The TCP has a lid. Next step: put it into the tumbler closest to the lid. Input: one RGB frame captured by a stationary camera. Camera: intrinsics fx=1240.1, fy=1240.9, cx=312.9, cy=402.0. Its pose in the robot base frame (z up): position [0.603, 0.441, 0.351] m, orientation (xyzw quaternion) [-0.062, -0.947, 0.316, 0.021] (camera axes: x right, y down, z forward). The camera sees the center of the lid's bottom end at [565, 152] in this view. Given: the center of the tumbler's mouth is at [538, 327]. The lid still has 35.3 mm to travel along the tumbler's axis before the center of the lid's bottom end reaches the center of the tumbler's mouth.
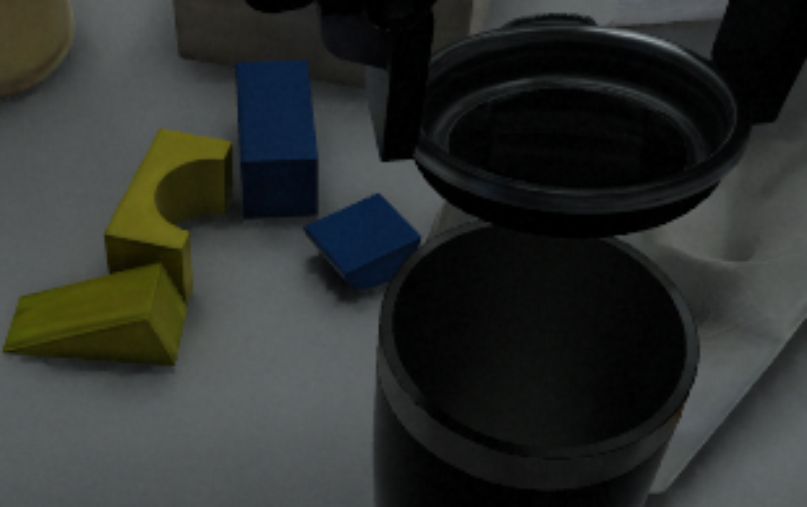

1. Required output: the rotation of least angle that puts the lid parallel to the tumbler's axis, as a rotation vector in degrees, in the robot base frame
[-11, -1, 0]

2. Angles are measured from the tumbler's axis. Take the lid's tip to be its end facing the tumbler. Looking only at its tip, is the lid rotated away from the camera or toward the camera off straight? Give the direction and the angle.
Toward the camera, 10°

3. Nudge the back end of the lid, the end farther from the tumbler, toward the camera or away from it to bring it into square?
Toward the camera

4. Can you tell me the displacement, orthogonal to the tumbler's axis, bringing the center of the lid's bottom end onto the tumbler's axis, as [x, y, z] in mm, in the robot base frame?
[4.8, 17.4, 0.0]

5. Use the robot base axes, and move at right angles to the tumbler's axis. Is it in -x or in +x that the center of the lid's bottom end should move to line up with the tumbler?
+x

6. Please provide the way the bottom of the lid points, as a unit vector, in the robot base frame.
[-0.01, 0.19, -0.98]

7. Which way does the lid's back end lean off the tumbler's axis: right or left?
left

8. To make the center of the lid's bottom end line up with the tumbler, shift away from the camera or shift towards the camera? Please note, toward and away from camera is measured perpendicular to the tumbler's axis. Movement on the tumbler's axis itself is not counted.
towards

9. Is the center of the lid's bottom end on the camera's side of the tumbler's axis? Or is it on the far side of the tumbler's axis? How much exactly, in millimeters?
far side, 18 mm
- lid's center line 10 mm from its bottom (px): [570, 109]
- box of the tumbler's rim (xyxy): [393, 223, 686, 446]
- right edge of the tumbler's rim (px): [686, 357]
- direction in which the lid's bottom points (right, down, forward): [0.04, 0.74, 0.67]
